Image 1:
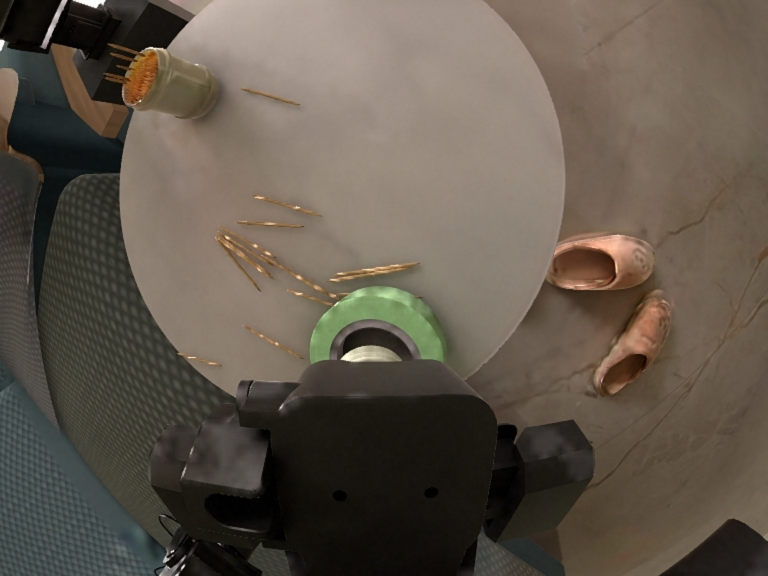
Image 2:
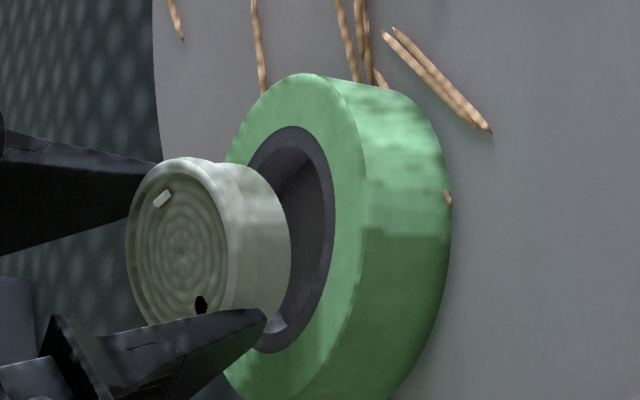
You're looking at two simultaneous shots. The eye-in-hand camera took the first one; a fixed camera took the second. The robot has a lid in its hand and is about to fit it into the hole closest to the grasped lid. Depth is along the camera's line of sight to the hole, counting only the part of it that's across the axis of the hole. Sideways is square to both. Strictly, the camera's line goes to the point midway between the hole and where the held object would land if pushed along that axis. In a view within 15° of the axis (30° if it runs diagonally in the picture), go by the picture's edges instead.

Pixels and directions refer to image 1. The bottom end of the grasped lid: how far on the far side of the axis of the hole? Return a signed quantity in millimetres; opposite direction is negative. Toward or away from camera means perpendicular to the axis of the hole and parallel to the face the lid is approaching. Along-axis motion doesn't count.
4.8
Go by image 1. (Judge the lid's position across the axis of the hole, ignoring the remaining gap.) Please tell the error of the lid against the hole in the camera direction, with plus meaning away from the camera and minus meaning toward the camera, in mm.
+4.8 mm
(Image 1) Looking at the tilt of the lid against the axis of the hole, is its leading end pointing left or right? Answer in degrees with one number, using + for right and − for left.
-14
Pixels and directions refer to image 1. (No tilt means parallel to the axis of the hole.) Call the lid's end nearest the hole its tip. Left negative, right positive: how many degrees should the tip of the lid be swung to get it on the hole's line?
14°
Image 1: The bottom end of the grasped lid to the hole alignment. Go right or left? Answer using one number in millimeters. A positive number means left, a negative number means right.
2.2
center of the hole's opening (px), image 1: (374, 364)
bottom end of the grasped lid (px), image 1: (370, 378)
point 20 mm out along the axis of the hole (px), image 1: (366, 378)
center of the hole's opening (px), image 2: (277, 238)
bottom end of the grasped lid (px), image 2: (236, 248)
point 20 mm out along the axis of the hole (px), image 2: (211, 230)
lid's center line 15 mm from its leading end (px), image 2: (192, 252)
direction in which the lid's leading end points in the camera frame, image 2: [0.75, -0.05, 0.65]
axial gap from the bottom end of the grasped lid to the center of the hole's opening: 10.2 mm
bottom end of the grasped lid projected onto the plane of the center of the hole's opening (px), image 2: (269, 252)
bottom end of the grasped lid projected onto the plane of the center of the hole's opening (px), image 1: (374, 371)
